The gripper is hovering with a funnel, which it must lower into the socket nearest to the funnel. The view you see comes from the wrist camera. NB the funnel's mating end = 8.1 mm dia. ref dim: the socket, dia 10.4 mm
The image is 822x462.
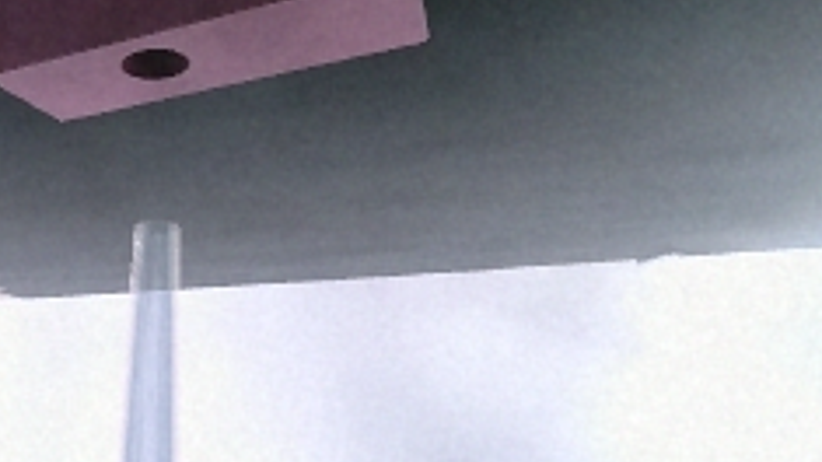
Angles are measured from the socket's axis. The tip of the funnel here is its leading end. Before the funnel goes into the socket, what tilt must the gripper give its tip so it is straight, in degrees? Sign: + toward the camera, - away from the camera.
+10°
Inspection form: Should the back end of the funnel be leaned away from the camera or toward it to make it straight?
The back end should be leaned 10° away from the camera.
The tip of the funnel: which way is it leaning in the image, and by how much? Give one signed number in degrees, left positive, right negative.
-4°
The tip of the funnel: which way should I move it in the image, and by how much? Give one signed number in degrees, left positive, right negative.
4°
